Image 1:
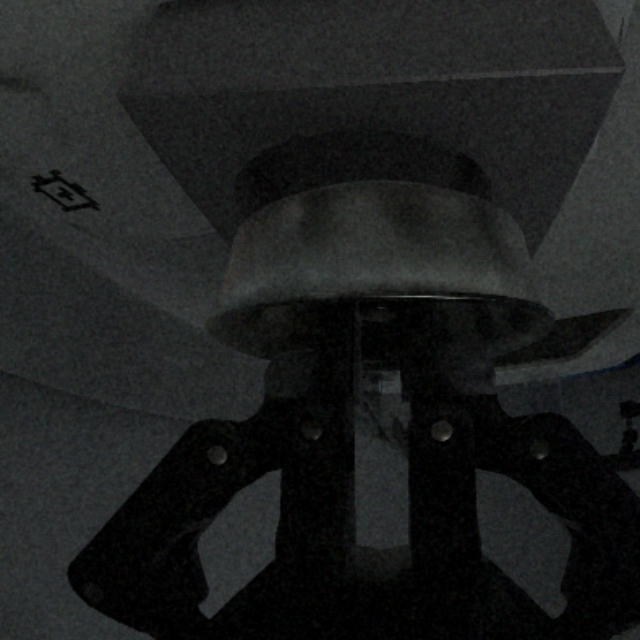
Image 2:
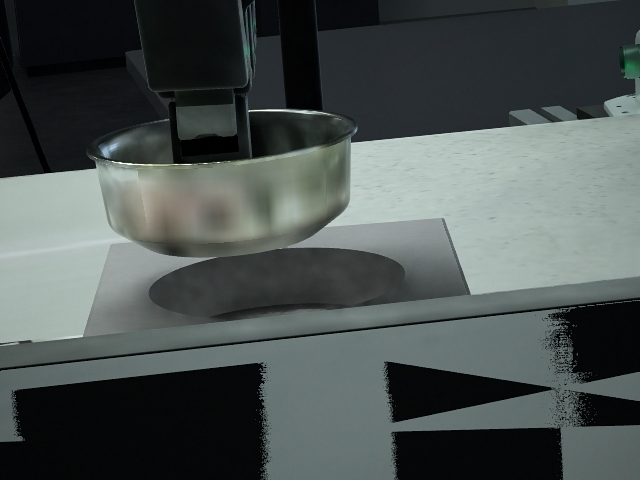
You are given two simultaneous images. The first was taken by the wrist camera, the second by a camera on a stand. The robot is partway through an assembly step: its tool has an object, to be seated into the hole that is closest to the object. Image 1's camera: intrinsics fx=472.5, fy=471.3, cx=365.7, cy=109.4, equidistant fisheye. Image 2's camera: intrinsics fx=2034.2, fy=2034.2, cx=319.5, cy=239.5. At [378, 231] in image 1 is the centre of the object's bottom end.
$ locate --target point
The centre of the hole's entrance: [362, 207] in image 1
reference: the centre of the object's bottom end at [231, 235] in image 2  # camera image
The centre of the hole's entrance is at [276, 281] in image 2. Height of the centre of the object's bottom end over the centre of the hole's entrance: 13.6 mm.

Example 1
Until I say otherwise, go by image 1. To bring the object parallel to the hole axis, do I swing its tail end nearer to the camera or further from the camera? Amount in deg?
Further, 1°
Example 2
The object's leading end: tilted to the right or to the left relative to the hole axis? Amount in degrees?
0°
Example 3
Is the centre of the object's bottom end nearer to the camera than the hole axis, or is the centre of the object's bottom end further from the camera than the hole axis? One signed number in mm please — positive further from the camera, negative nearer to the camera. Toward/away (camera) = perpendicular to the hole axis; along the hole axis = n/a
-13
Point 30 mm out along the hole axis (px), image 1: [361, 306]
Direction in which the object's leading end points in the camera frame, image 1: [0.00, -0.76, 0.65]
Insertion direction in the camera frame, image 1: [0.01, -0.77, 0.64]
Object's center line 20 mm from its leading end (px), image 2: [225, 168]
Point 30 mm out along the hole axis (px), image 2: [268, 181]
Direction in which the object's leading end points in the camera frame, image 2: [0.08, 0.97, 0.24]
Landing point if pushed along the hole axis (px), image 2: [235, 279]
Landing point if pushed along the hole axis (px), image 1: [378, 186]
